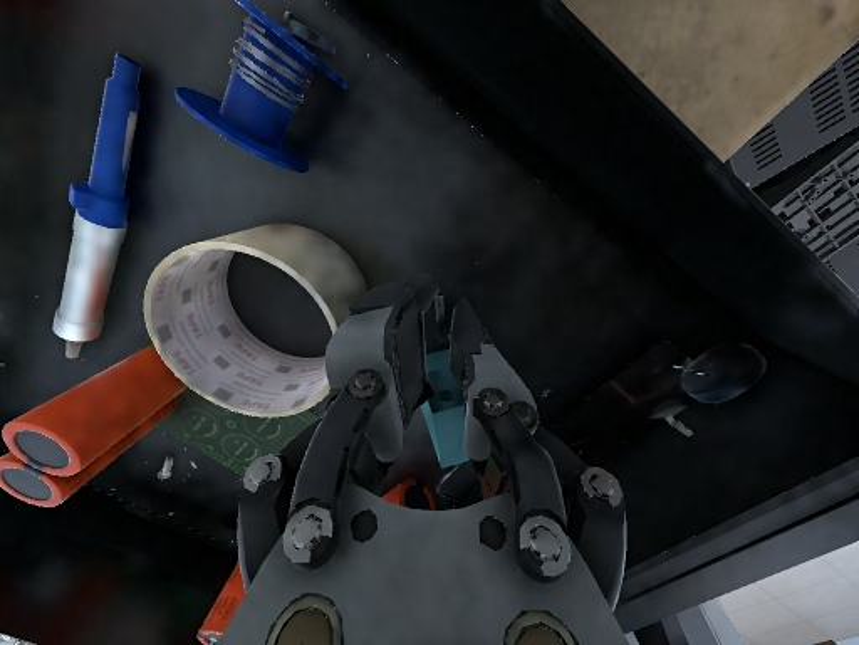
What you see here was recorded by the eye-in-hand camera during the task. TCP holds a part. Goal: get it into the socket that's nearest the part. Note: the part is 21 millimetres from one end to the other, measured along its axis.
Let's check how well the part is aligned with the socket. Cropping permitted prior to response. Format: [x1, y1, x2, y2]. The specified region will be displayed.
[370, 240, 540, 410]
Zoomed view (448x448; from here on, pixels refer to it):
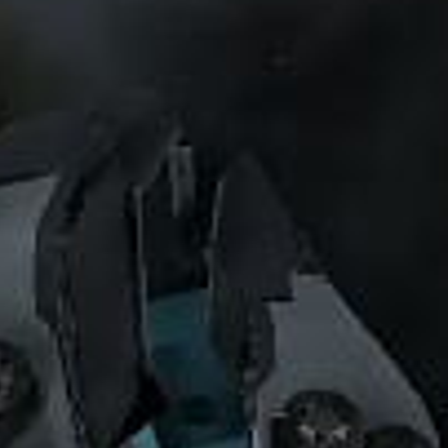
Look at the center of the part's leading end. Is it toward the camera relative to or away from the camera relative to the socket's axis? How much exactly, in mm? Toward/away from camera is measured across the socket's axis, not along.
Away, 1 mm
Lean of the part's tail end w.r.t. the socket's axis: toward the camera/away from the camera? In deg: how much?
Away, 4°
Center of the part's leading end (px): x=192, y=265
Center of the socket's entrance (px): x=199, y=410
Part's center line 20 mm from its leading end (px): x=180, y=150
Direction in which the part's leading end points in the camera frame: [0.11, 0.93, 0.34]
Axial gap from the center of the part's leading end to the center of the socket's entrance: 29 mm
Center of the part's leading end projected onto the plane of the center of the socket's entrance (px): x=211, y=406
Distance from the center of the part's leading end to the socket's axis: 2 mm
